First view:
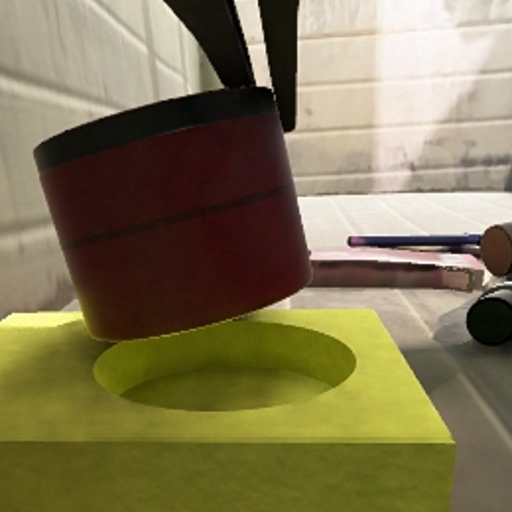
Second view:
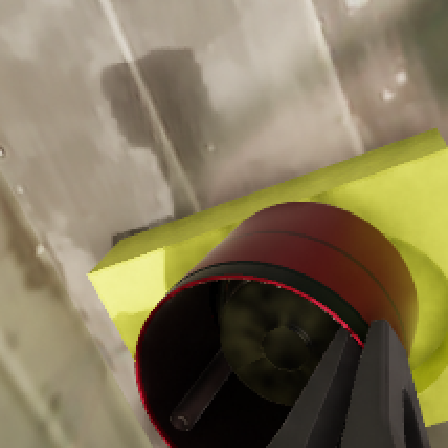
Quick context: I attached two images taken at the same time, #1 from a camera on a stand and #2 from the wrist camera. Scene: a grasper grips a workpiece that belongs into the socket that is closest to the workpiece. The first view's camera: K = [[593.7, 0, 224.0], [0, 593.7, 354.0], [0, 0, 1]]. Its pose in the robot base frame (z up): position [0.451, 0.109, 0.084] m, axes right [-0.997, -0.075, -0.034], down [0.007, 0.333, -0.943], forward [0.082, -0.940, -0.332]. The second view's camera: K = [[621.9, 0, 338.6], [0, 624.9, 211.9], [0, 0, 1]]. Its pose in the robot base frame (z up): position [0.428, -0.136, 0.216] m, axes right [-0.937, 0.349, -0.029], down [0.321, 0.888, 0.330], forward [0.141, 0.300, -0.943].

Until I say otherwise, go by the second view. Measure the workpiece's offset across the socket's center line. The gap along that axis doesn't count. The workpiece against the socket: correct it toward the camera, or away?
away

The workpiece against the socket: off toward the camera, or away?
toward the camera

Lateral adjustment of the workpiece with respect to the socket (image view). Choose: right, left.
Right

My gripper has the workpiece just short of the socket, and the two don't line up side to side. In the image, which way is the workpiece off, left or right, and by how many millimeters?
Left, 15 mm

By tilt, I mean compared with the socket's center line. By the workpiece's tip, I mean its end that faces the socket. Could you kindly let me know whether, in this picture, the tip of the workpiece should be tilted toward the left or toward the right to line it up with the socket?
The tip should be tilted toward the left.

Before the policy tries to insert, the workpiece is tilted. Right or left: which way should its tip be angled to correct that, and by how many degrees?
Left, 13 degrees

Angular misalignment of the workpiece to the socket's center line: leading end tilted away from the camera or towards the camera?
Towards

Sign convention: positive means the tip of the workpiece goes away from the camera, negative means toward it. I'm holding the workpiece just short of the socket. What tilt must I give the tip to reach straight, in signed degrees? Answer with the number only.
2
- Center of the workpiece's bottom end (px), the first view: (201, 304)
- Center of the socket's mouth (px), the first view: (224, 357)
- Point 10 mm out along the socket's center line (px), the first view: (223, 320)
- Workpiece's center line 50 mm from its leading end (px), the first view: (154, 126)
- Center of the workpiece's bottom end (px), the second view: (314, 298)
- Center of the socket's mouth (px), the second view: (358, 326)
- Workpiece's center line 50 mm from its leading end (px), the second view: (256, 396)
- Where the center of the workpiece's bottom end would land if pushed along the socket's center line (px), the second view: (316, 285)
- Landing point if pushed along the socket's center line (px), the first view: (203, 335)

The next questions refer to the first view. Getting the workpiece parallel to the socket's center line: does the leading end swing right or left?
Left

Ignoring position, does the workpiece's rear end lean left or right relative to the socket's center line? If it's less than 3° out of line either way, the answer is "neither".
Left
